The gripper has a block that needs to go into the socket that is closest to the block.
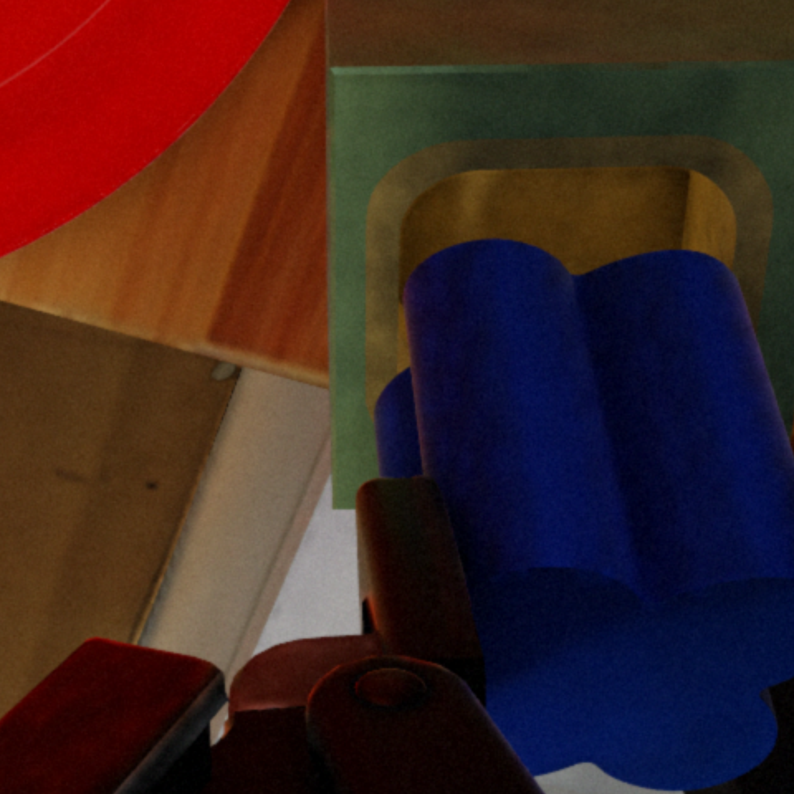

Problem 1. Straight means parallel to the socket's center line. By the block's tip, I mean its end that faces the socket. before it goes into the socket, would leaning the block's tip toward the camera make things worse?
yes
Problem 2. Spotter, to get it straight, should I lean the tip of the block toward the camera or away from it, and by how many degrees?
Away from the camera, 13.1°
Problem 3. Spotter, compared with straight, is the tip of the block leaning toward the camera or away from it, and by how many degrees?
Toward the camera, 13.1°
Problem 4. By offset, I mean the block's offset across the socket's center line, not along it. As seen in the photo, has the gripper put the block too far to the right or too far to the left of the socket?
It has put it too far to the left.
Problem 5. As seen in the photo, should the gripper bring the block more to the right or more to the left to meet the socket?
It should bring it more to the right.
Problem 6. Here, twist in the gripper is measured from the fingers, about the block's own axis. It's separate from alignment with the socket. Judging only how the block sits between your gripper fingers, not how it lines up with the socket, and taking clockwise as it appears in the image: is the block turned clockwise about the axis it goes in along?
Yes
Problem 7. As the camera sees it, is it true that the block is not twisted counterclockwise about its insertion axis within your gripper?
Yes
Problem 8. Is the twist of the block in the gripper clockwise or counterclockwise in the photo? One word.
clockwise
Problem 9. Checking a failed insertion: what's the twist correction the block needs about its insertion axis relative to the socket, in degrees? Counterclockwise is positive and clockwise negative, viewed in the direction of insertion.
8.0°
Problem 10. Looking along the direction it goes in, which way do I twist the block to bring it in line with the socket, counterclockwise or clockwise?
Twist it 8.0° counterclockwise.
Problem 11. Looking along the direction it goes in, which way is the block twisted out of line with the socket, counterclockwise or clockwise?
It's twisted 8.0° clockwise out of line.
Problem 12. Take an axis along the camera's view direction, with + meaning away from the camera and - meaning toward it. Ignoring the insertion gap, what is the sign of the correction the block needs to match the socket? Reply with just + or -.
+
